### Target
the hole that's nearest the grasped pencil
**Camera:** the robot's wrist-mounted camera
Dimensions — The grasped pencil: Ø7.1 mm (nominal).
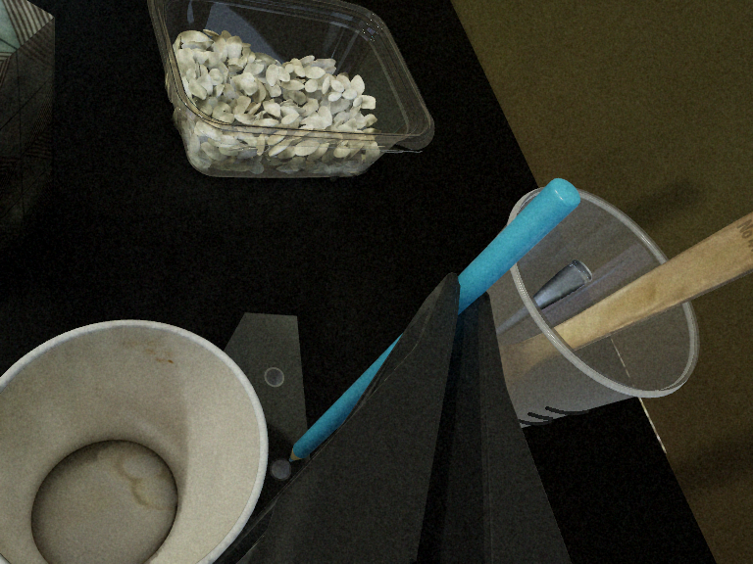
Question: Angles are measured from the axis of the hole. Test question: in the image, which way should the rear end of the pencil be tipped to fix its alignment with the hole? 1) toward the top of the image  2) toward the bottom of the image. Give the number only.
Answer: 2
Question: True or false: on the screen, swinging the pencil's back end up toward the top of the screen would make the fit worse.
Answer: True
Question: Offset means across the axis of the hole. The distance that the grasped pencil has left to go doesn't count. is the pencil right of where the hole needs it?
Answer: no
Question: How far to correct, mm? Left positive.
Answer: -0.7 mm
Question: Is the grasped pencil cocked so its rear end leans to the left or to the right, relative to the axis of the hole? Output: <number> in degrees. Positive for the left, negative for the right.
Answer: 1
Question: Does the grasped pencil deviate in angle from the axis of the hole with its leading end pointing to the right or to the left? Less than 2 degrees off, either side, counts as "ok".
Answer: ok
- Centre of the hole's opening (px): [280, 469]
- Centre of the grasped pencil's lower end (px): [290, 460]
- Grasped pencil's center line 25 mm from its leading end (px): [310, 441]
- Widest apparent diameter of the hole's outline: 19 px
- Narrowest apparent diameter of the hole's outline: 18 px
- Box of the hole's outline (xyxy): [271, 459, 289, 478]
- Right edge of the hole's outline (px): [289, 470]
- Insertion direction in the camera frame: [-0.43, 0.49, 0.76]
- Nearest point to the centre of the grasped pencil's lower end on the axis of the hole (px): [291, 460]
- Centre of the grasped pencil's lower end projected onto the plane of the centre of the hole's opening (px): [279, 469]
